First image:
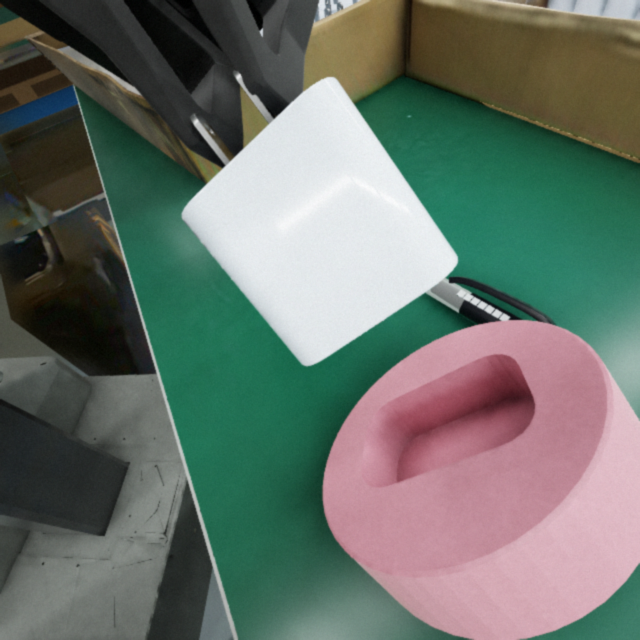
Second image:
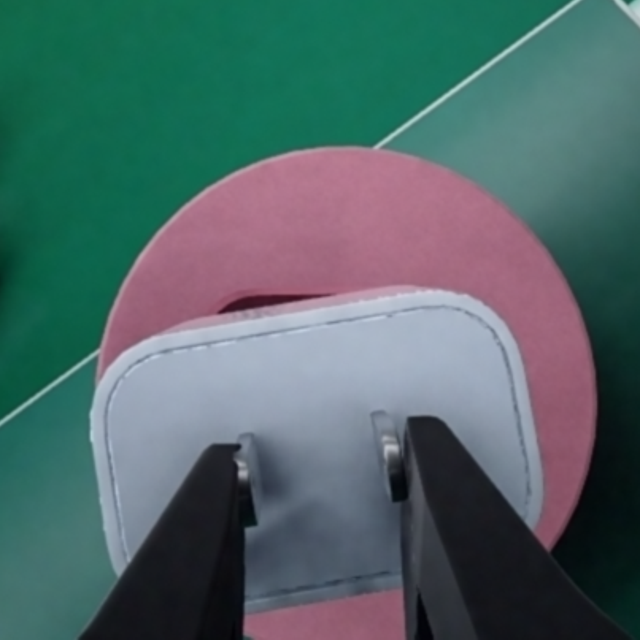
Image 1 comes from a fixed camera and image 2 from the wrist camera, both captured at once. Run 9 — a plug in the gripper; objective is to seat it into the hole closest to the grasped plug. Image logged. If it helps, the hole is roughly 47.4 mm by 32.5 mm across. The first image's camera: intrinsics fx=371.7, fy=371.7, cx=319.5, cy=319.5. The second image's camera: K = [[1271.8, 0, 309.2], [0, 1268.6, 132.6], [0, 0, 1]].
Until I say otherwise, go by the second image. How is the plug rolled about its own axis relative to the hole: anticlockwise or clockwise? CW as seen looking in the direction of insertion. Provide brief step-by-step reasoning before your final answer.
Across its leading end, its midline runs from (150, 434) to (474, 379)
Matched to the hole, that would run from (148, 409) to (476, 404)
So it's rolled about 9° anticlockwise
Answer: anticlockwise
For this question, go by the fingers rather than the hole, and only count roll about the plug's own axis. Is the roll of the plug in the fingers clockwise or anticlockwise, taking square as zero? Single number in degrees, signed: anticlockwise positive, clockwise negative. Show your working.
Across its leading end, its midline runs from (150, 434) to (474, 379)
Square in the fingers, that would run from (148, 407) to (476, 406)
So it's rolled about 9° anticlockwise
Answer: 9
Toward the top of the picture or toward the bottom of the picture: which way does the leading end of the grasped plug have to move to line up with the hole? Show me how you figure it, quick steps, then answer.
Leading end at (312, 406), hole at (346, 392)
Gap along the axis ≈ 34.2 mm
Pushed straight in, it lands at (311, 401)
Its miss has a component of 8.9 px toward the bottom of the picture
Scale that way ≈ 6.59 px/mm
Offset = 8.9 / 6.59 = 1.4 mm
Answer: up
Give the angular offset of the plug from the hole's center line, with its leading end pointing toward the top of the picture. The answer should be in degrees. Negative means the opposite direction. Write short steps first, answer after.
Leading end at (312, 406)
50 mm back along its center line: (318, 466)
If it were straight, that would be at (316, 419)
The difference has a component of 47.1 px toward the bottom of the picture
At about 11.51 px/mm, that's 47.1 / 11.51 = 4.1 mm
Its tail end leans asin(4.1 / 50) = 5° that way, so its leading end points toward the top of the picture
Answer: 5
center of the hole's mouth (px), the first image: (436, 417)
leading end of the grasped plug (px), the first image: (376, 308)
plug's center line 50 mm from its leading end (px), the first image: (240, 127)
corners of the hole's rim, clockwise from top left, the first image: (369, 410), (509, 344), (547, 429), (357, 496)
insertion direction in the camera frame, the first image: [0.63, 0.74, 0.24]
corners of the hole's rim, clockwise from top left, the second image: (193, 289), (495, 285), (504, 499), (192, 503)
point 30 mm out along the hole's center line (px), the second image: (353, 395)
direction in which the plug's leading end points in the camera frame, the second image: [-0.01, 0.11, 0.99]
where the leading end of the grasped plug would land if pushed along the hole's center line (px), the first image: (454, 406)
